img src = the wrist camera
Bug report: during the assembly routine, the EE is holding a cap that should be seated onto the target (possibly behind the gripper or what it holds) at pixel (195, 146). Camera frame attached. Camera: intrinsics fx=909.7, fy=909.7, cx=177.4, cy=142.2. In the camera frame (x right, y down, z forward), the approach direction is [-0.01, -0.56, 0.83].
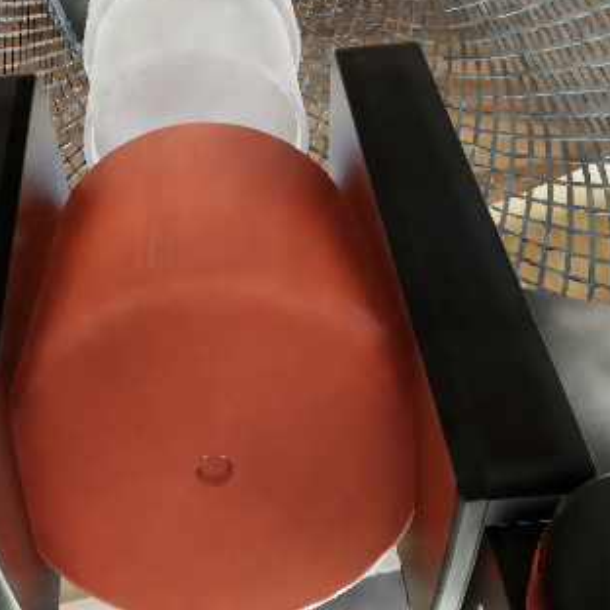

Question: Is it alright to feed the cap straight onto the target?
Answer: No. Tilt the cap's tail end 14° away from the viewer, pivoting on its leading end. Move the cap 0.0006 m toward the viewer. Then slide it straight on.

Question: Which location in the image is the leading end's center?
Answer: [205, 266]

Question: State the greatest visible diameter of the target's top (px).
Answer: 226 px

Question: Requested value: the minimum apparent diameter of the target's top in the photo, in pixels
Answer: 186 px

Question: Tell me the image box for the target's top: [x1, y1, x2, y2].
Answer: [83, 47, 308, 233]

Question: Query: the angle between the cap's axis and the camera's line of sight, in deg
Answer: 28°

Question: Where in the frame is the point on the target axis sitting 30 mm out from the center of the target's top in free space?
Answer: [206, 372]

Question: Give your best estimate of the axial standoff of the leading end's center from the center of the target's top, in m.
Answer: 0.0175 m

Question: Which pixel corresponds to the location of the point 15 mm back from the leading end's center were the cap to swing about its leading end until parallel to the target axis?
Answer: [213, 404]

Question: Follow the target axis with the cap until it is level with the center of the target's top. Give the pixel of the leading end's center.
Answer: [199, 151]
